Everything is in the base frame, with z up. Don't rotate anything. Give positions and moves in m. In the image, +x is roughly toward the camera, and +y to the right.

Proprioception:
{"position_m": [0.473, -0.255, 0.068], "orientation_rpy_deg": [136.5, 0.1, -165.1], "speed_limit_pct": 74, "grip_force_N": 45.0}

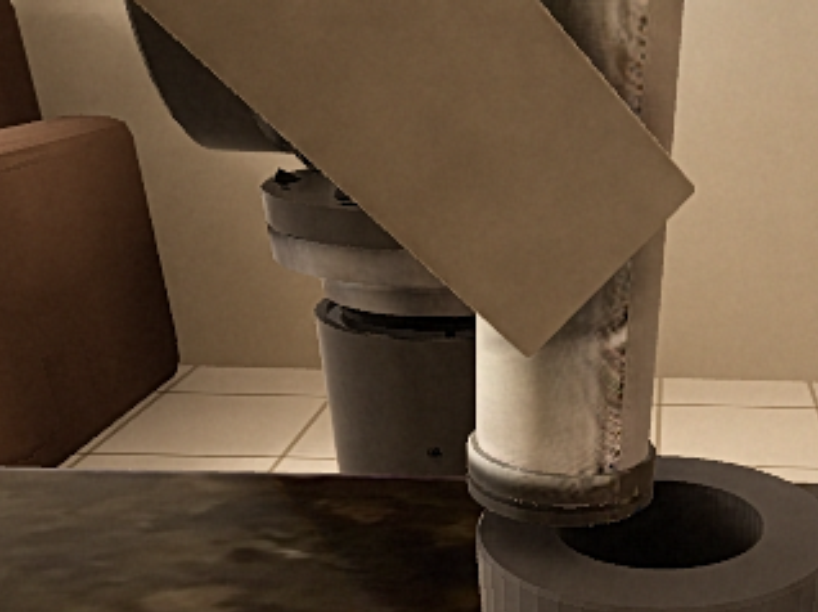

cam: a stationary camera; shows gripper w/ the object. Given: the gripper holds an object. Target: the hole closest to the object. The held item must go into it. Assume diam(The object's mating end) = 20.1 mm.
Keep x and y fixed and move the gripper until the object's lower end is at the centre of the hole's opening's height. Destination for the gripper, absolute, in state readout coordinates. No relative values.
[0.473, -0.255, 0.066]
